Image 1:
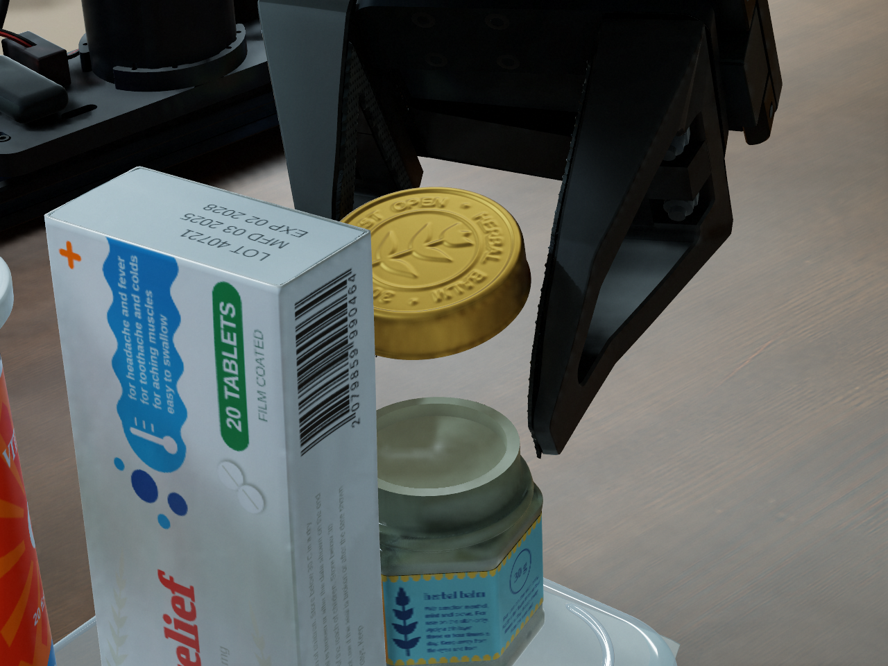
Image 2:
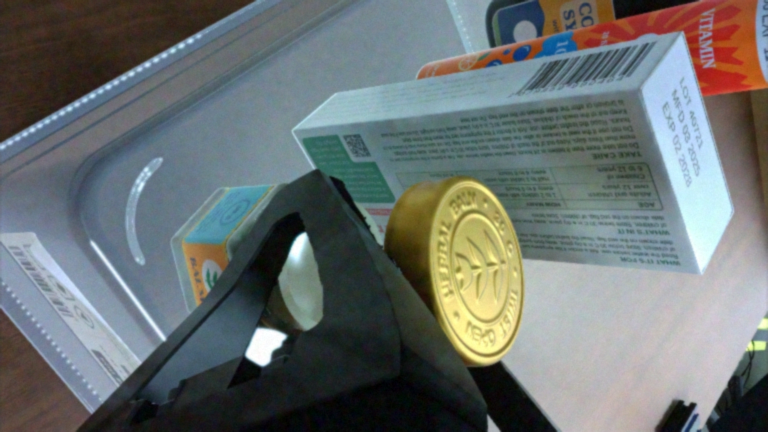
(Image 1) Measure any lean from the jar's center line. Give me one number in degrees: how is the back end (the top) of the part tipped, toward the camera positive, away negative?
+11°
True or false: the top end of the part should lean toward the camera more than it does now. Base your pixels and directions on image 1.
False
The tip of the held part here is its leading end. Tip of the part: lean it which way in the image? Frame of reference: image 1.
Left
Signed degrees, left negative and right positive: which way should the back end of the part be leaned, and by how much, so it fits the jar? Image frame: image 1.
+5°
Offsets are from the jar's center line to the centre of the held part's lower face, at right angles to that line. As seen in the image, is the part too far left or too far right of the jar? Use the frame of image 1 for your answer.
Too far right
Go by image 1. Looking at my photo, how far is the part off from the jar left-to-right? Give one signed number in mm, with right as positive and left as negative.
+0.8 mm
